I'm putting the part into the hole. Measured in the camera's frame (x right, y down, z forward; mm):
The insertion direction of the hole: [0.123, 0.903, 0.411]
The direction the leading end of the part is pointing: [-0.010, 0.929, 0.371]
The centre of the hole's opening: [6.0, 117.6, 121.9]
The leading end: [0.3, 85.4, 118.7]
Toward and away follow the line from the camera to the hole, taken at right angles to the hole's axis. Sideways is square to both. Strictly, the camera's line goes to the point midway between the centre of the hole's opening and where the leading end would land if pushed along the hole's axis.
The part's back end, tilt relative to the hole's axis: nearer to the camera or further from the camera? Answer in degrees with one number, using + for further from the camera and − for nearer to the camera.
1.1

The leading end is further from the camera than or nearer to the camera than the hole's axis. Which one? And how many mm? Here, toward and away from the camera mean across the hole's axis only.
11 mm further

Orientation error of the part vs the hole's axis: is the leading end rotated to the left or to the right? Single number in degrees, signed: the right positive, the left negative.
-8.0
